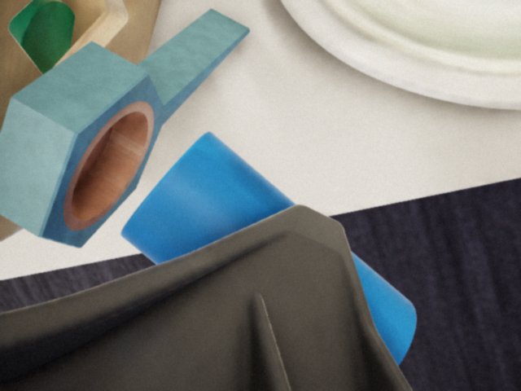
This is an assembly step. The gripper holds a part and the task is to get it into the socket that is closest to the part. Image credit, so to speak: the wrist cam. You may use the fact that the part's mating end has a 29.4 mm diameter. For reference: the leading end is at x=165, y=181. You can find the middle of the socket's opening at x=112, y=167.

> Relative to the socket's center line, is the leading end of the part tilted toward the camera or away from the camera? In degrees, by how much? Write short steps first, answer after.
If it were straight, the part would be seen about 75° from end-on
It's seen about 86° from end-on
Its back end leans 86 - 75 = 11° away from the camera, so its leading end points toward the camera
Answer: toward, 11°

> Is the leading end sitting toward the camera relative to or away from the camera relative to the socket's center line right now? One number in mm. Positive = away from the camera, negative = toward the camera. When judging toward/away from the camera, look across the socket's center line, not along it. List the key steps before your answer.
Leading end at x=165, y=181, socket at x=112, y=167
Gap along the axis ≈ 18.1 mm
Pushed straight in, it lands at x=95, y=142
Its miss has a component of 27.4 px toward the camera
Scale that way ≈ 1.68 px/mm
Offset = 27.4 / 1.68 = 16.3 mm
Answer: -16.3

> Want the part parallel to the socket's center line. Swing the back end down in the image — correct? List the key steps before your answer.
Leading end at x=165, y=181
10 mm back along its center line: x=200, y=211
If it were straight, that would be at x=204, y=204
The difference has a component of 8.1 px down in the image
At about 4.62 px/mm, that's 8.1 / 4.62 = 1.8 mm
Its back end leans asin(1.8 / 10) = 10° that way, so its leading end points up in the image
Answer: no
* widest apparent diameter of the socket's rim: 125 px
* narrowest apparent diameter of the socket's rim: 46 px
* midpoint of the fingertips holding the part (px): x=272, y=254
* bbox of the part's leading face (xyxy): [119, 130, 209, 234]
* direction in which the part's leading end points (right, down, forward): [-0.76, -0.64, -0.09]
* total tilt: 15°
